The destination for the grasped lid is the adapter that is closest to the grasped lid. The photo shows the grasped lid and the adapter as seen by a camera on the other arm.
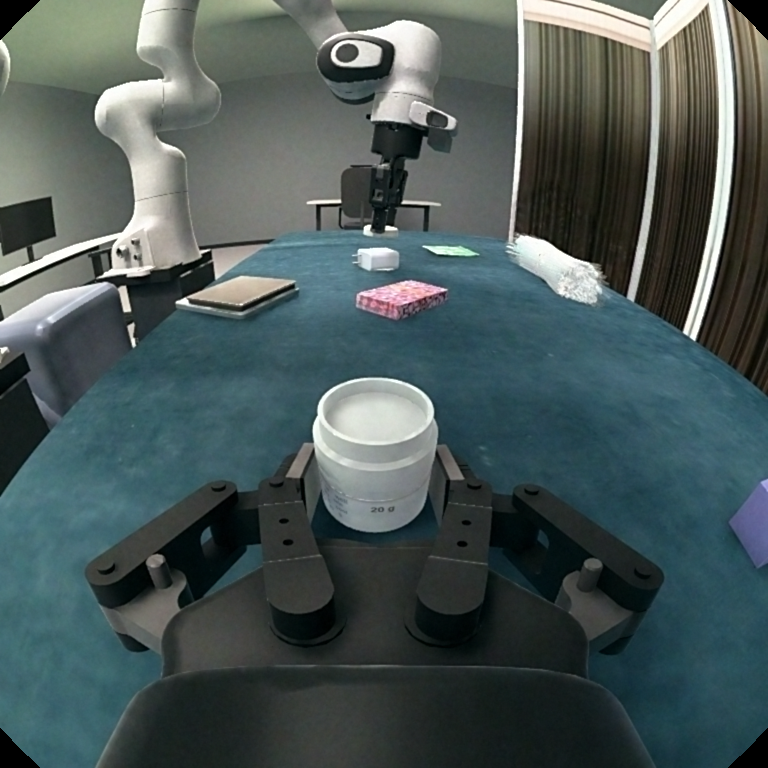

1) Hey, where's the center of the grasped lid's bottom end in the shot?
(380, 235)
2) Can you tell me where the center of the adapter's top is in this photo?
(378, 250)
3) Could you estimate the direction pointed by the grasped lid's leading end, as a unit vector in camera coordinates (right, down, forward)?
[-0.08, 0.84, 0.54]
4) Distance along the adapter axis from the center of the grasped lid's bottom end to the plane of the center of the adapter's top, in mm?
26.4 mm
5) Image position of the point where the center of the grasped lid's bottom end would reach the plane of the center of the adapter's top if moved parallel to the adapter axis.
(380, 250)
